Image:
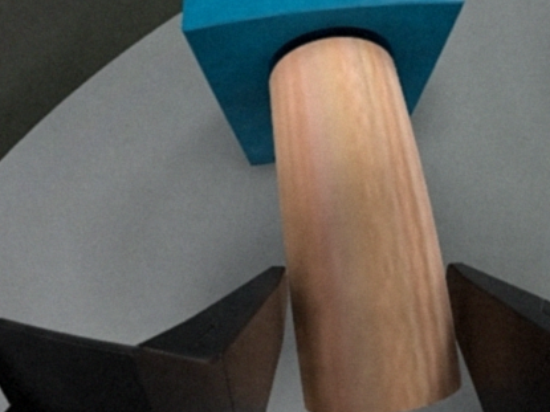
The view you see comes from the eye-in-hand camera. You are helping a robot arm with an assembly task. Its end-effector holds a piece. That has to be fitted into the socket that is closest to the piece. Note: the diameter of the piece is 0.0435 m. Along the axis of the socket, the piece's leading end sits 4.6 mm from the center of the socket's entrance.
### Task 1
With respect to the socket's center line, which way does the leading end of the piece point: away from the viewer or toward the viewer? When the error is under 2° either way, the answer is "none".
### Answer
away

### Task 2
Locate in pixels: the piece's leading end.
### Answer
(332, 78)

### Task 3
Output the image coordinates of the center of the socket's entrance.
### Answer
(331, 67)

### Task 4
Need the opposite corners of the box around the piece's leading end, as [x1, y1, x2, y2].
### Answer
[269, 36, 393, 112]

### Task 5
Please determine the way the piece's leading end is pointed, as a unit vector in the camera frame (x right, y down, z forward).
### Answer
[-0.13, -0.93, 0.34]

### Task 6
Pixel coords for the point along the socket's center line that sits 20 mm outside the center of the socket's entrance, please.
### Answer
(340, 117)

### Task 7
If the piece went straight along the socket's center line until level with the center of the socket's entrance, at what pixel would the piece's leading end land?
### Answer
(330, 68)

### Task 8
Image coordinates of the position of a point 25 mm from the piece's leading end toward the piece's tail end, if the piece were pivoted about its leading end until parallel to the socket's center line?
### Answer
(344, 144)
